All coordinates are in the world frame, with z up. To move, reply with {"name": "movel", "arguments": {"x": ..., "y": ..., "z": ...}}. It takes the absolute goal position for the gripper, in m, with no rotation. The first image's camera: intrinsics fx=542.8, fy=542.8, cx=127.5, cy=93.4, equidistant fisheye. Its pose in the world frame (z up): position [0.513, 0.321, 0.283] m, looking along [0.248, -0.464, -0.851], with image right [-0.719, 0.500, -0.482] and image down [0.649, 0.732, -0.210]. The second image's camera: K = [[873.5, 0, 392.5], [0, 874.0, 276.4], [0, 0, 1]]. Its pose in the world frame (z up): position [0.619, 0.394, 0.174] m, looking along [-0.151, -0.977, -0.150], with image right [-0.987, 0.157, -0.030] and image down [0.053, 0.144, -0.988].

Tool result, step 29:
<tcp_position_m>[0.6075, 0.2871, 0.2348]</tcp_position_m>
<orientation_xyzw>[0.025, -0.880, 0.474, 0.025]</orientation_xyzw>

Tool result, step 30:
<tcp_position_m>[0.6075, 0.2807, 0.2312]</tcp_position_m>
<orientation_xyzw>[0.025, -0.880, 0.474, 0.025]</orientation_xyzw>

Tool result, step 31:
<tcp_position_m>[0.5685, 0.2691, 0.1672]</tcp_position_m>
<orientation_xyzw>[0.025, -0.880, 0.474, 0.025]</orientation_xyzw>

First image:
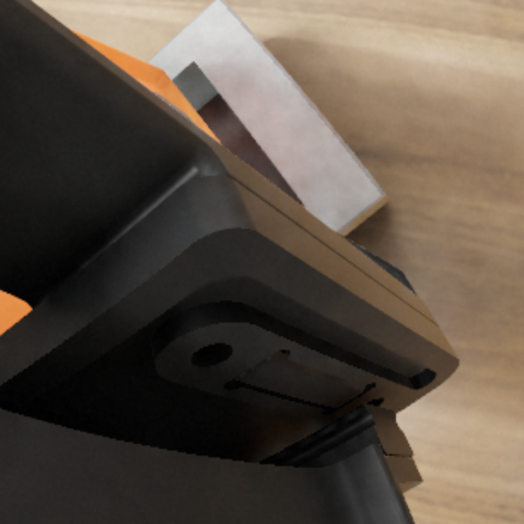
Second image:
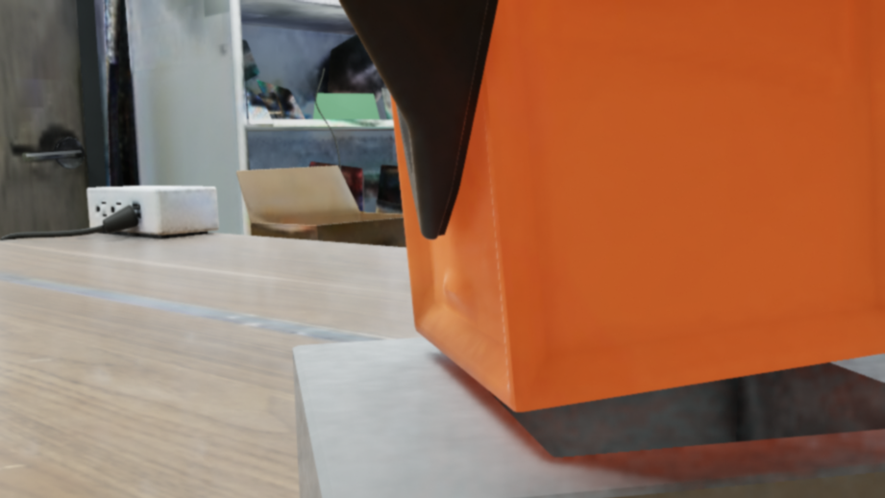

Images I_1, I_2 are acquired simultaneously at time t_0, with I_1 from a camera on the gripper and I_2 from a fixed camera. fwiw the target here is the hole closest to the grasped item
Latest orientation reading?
[0.025, -0.880, 0.474, 0.025]
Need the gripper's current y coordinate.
0.2691
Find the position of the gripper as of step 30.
[0.6075, 0.2807, 0.2312]
